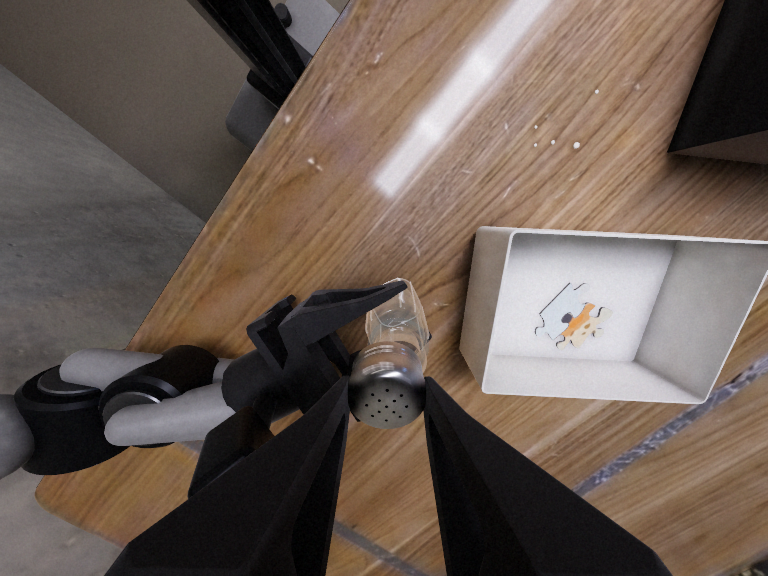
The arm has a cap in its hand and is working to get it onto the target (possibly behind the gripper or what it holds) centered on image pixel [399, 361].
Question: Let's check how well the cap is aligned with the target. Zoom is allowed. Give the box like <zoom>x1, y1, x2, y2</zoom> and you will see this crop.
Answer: <zoom>310, 260, 470, 420</zoom>
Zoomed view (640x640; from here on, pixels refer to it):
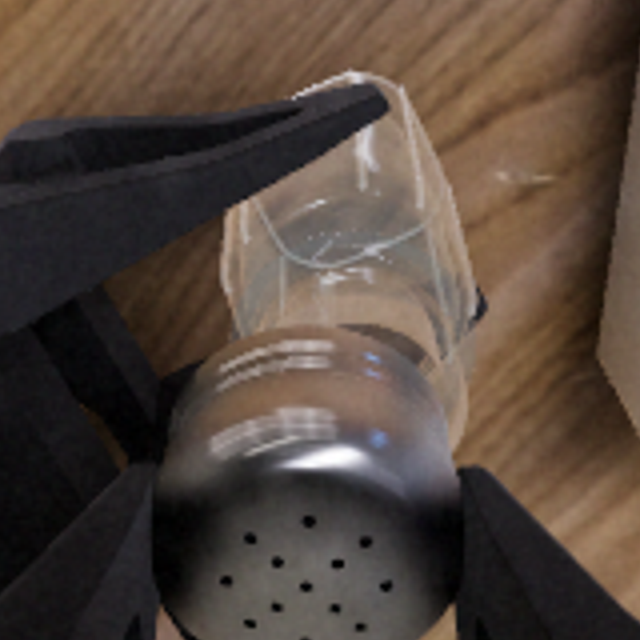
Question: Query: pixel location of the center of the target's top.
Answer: [357, 405]
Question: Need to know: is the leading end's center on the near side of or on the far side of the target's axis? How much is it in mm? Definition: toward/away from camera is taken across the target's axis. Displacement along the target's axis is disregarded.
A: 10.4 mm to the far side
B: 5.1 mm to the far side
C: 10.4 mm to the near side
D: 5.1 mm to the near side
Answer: D
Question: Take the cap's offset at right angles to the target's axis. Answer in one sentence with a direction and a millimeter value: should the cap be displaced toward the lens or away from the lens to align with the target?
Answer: It should be displaced 5.1 mm away from the lens.
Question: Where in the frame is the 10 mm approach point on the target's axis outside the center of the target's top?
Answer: [360, 450]
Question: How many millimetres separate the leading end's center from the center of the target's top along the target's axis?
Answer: 15.5 mm
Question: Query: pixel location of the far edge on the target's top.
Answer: [359, 500]
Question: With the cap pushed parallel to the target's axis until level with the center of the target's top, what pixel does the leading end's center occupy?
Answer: [309, 373]
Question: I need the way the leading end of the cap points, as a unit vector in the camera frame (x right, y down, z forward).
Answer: [0.02, -0.37, 0.93]
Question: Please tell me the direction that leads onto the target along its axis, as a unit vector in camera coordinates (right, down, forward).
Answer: [0.02, -0.28, 0.96]
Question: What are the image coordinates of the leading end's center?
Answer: [308, 442]
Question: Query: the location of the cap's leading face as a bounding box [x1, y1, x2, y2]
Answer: [169, 324, 447, 548]
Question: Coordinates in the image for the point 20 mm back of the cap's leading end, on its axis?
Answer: [307, 577]
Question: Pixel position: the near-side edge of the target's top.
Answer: [355, 305]
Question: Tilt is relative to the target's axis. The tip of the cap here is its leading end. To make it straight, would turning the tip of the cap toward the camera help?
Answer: No
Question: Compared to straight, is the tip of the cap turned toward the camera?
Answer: Yes
